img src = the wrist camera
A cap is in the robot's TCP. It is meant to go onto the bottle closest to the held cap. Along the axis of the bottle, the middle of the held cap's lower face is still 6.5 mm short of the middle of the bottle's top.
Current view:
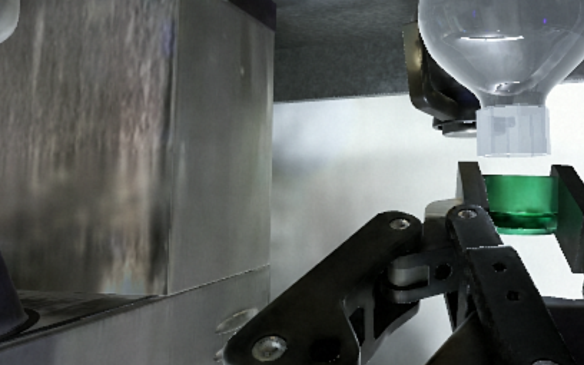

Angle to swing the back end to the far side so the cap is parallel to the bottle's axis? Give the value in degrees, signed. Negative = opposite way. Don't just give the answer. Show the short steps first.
If it were straight, the cap would be seen about 88° from end-on
It's seen about 89° from end-on
Its back end leans 89 - 88 = 1° to the far side, so its leading end points to the near side
Answer: -1

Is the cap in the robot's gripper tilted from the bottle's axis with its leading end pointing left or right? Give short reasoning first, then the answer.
Leading end at [514, 175]
10 mm back along its center line: [514, 203]
If it were straight, that would be at [515, 203]
The difference has a component of 1.1 px left
At about 2.83 px/mm, that's 1.1 / 2.83 = 0.4 mm
Its back end leans asin(0.4 / 10) = 2° that way, so its leading end points right
Answer: Right
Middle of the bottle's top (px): [513, 156]
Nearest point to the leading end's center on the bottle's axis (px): [514, 174]
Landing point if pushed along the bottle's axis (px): [514, 157]
